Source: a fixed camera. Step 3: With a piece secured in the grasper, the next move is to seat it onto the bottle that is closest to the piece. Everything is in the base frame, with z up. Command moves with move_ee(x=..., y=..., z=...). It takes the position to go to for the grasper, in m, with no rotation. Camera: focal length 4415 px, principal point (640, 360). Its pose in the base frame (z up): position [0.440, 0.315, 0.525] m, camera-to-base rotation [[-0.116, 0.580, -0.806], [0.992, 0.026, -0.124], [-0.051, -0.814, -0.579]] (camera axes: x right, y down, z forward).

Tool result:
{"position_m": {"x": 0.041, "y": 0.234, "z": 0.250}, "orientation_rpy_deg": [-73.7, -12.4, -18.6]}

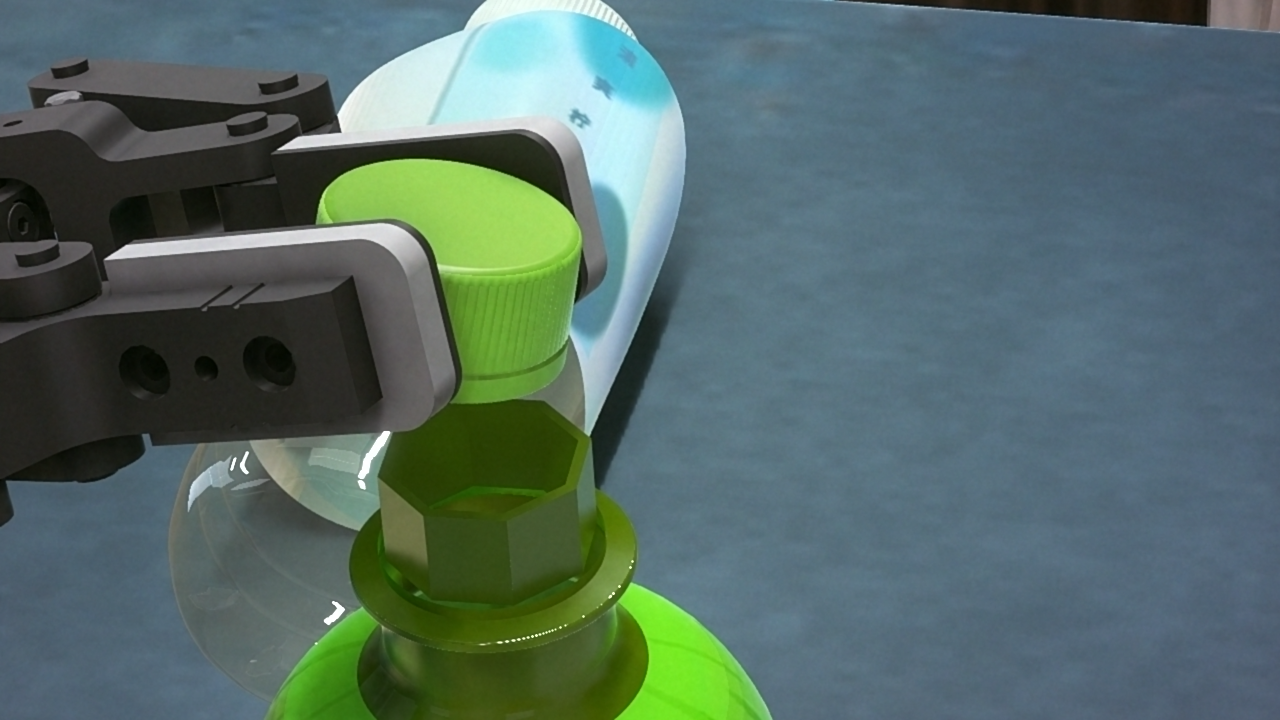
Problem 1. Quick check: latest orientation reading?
[-73.7, -12.4, -18.6]
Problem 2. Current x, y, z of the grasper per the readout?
{"x": 0.041, "y": 0.234, "z": 0.250}
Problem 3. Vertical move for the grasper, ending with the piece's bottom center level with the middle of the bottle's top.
move_ee(x=0.041, y=0.234, z=0.233)
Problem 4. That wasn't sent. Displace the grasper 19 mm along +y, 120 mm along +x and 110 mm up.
move_ee(x=0.161, y=0.253, z=0.360)
